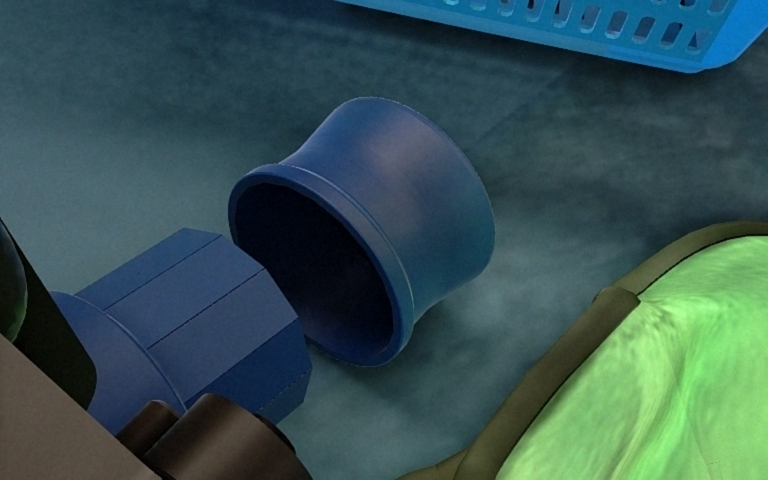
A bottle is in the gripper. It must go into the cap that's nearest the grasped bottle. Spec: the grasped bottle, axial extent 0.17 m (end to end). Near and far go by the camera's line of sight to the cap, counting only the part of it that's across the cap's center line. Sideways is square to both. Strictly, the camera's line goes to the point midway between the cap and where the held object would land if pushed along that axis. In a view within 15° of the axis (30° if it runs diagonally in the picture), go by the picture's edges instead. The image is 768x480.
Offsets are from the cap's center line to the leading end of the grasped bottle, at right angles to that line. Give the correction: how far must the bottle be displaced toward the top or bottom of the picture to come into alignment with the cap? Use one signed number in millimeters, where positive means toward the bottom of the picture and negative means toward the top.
+2.8 mm
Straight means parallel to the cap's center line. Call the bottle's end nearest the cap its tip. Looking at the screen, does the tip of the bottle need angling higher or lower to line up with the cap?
Higher
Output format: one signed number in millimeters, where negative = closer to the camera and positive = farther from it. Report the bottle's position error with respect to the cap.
1.3
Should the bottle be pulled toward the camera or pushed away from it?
pulled
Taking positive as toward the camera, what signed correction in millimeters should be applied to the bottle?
+1.3 mm
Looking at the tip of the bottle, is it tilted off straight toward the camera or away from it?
Away
